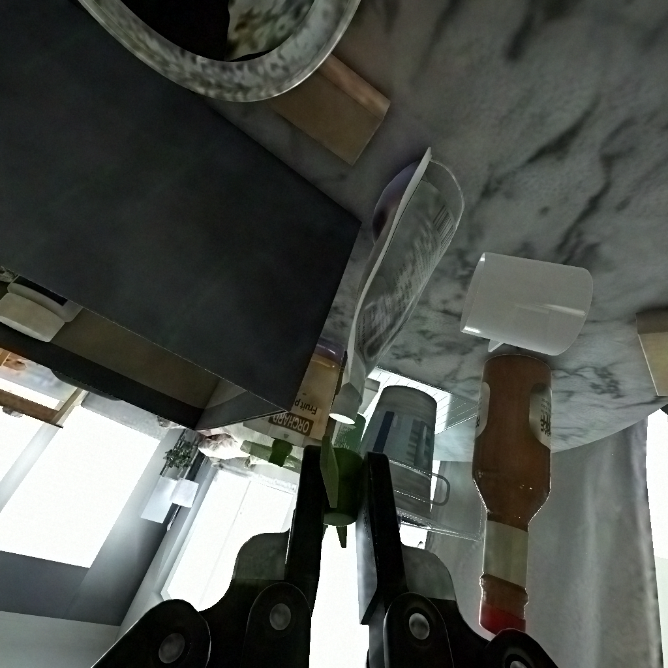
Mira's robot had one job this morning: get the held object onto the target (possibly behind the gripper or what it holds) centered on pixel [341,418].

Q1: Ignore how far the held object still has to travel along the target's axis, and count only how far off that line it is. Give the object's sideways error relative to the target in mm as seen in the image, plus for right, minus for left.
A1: +2.8 mm

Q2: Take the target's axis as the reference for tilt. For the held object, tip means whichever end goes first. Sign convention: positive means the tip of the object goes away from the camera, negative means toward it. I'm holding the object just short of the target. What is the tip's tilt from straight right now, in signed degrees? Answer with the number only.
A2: 20

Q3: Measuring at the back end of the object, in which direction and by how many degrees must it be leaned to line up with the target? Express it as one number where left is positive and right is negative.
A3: +13°

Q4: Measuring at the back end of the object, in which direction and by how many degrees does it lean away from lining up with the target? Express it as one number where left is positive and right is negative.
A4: -13°

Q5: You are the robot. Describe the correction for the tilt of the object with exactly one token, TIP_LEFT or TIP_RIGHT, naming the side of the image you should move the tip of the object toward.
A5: TIP_RIGHT
